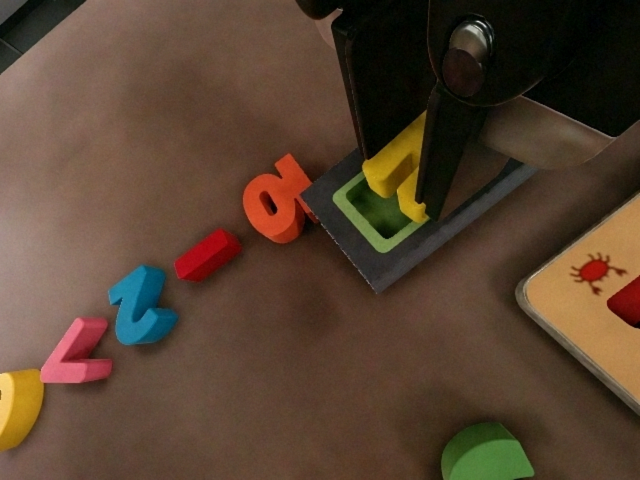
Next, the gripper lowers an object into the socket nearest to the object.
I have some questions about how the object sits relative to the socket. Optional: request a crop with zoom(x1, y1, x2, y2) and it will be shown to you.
zoom(320, 40, 620, 340)
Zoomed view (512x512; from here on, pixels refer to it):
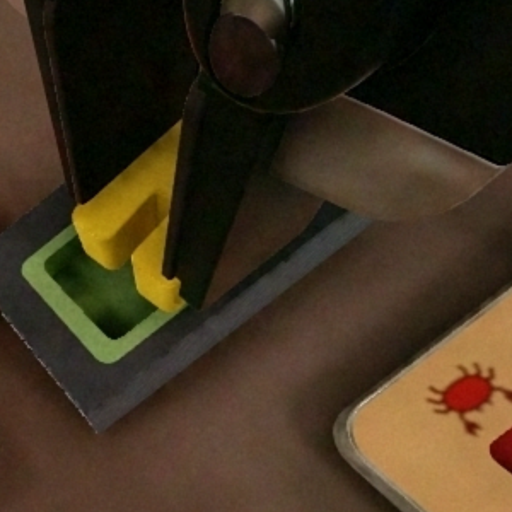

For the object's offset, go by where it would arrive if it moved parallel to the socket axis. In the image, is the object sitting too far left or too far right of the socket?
Right

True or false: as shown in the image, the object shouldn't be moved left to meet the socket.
False

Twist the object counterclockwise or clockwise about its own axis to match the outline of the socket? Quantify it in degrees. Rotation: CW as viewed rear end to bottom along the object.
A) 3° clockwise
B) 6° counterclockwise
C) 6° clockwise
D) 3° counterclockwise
C

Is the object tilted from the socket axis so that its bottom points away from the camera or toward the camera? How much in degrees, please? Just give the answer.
away, 4°

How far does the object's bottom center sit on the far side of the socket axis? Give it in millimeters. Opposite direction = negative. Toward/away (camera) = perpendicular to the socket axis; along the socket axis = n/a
5

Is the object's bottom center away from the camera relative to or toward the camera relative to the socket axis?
away

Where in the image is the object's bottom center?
(184, 217)

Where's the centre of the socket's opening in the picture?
(140, 249)

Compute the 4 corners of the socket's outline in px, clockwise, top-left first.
(39, 264), (164, 164), (257, 231), (113, 344)

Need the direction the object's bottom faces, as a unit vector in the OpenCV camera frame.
[0.37, 0.25, 0.89]

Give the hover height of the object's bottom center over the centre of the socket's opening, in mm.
4 mm

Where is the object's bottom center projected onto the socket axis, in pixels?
(140, 238)

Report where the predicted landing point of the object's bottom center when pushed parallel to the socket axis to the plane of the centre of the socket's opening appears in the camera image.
(182, 228)
